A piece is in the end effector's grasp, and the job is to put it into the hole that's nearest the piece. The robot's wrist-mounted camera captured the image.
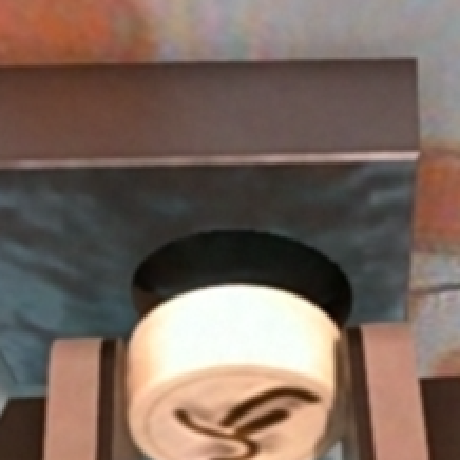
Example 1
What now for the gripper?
Swing the piece's tail end 4° left and 5° to the far side, pivoting on its leading end. Move the piece 7.3 mm to the far side. Then guide it straight in.
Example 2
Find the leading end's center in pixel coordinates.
[235, 352]
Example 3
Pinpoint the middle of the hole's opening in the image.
[241, 300]
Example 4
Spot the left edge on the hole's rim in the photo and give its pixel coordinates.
[130, 293]
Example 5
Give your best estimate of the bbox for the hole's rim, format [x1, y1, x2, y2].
[131, 229, 353, 360]
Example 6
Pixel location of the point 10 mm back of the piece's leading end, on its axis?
[238, 426]
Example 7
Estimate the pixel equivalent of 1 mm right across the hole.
8.0
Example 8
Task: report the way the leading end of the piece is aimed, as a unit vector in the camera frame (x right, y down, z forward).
[-0.04, -0.85, 0.53]
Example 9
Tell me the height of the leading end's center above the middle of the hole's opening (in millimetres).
12.4 mm
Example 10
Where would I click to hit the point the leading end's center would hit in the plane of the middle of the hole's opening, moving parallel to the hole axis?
[240, 264]
